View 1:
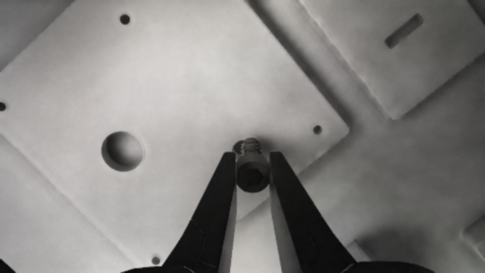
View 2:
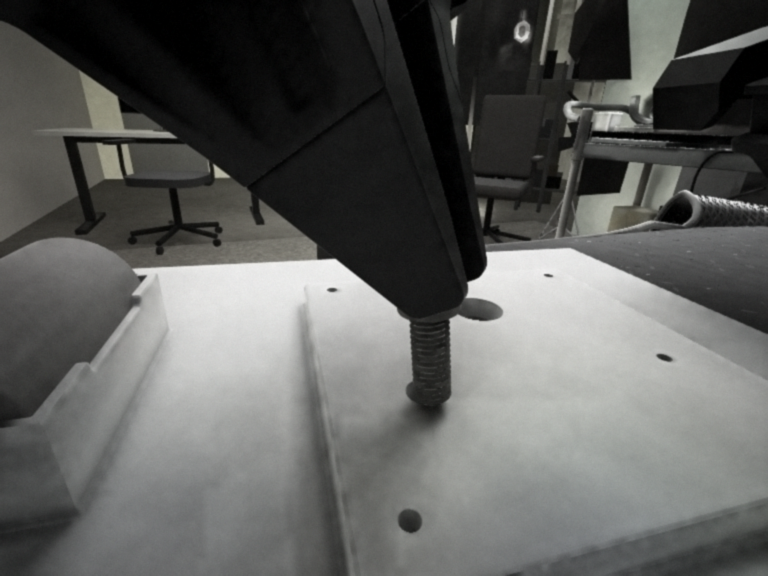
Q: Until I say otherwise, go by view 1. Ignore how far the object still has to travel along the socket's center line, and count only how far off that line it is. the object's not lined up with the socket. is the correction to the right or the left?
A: to the left
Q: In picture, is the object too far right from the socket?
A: Yes
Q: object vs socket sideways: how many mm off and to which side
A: 3.1 mm, right
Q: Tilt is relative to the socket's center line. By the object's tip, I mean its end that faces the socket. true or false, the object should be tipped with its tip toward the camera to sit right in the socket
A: false
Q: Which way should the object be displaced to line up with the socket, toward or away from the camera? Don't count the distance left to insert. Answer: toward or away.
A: away
